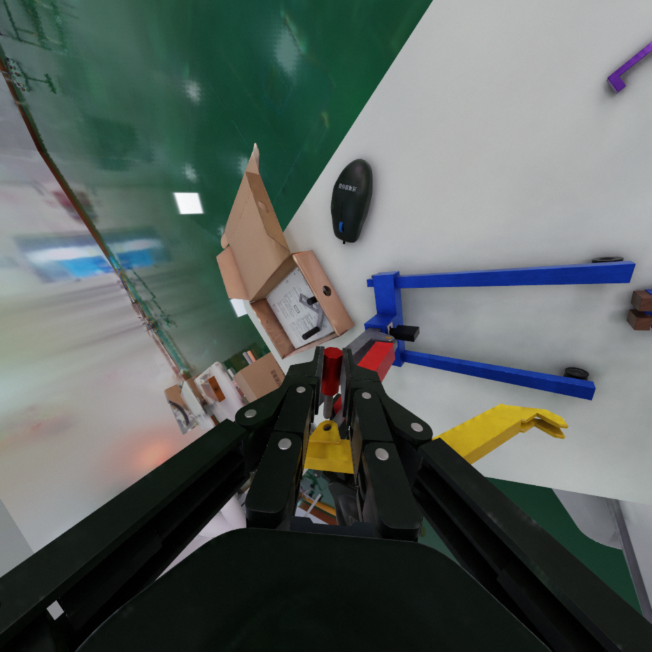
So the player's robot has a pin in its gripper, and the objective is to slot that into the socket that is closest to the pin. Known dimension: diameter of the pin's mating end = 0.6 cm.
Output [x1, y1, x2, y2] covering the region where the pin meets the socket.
[270, 360, 370, 460]
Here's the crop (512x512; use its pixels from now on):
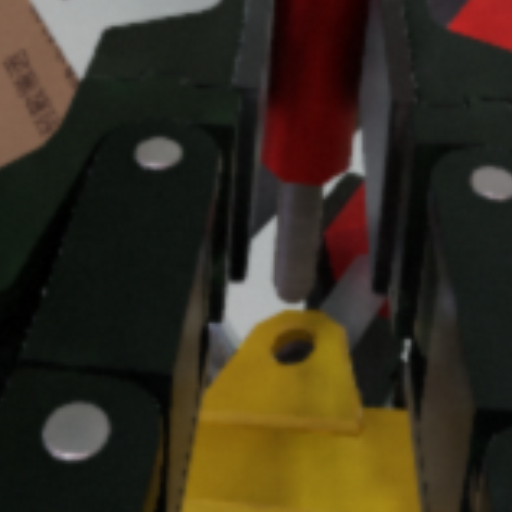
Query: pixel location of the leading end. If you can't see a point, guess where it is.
(292,291)
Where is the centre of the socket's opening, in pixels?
(292,343)
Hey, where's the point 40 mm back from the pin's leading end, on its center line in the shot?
(312,67)
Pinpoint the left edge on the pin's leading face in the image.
(273,293)
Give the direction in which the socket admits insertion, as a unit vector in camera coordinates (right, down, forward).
[0.18, 0.92, 0.34]
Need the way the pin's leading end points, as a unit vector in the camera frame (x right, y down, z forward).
[-0.06, 0.89, 0.44]
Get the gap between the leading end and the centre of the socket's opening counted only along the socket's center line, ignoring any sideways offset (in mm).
11.5 mm
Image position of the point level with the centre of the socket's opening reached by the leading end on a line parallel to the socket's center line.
(306,352)
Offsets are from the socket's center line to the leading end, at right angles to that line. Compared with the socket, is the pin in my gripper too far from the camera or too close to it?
It's too close to the camera.
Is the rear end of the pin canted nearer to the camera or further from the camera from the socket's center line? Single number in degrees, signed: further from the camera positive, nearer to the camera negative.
-8.6
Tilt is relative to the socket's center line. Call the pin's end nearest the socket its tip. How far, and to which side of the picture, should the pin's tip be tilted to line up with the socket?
12.9° to the right
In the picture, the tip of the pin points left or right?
left
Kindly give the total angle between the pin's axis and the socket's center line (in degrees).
15.4 degrees
